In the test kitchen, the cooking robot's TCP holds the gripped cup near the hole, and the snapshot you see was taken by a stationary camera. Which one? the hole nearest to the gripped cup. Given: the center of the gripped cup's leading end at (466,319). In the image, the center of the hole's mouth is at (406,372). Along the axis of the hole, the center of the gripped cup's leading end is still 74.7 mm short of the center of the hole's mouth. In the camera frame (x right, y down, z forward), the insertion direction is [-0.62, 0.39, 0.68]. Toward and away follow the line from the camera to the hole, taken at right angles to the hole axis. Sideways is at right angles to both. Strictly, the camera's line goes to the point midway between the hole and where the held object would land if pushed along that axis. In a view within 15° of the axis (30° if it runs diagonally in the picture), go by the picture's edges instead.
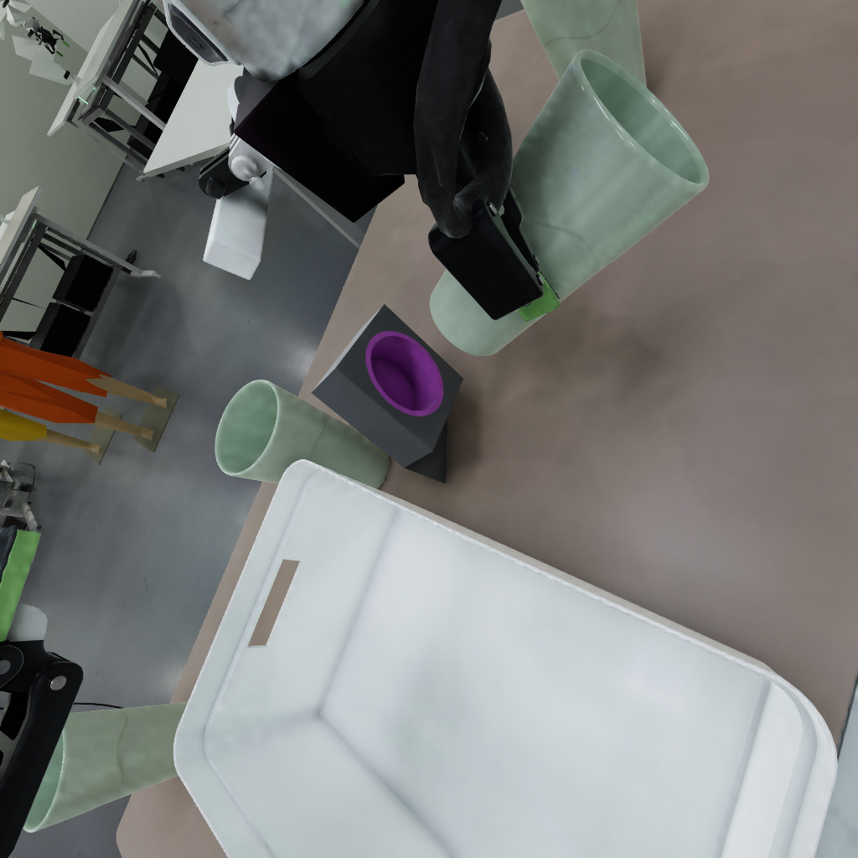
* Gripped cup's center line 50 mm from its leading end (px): (507,274)
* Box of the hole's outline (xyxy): [370, 336, 439, 410]
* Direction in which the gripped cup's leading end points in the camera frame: [-0.48, 0.42, 0.77]
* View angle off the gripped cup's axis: 52°
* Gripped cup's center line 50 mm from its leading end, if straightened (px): (516,279)
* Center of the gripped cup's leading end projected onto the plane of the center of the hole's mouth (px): (408,367)
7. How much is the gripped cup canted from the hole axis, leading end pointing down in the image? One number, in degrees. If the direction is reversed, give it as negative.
+7
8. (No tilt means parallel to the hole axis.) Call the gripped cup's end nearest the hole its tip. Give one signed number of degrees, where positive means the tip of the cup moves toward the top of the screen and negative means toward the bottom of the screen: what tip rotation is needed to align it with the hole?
7
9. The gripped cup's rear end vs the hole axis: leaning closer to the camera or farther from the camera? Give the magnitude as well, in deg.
Closer, 7°
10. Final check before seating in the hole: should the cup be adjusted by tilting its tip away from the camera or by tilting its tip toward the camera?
It should be adjusted by tilting its tip 7° toward the camera.
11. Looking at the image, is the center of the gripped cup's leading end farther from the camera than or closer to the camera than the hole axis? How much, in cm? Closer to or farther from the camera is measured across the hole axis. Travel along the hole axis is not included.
Farther, 0.60 cm
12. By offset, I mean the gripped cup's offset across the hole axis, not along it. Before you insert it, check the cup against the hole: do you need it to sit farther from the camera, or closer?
Closer
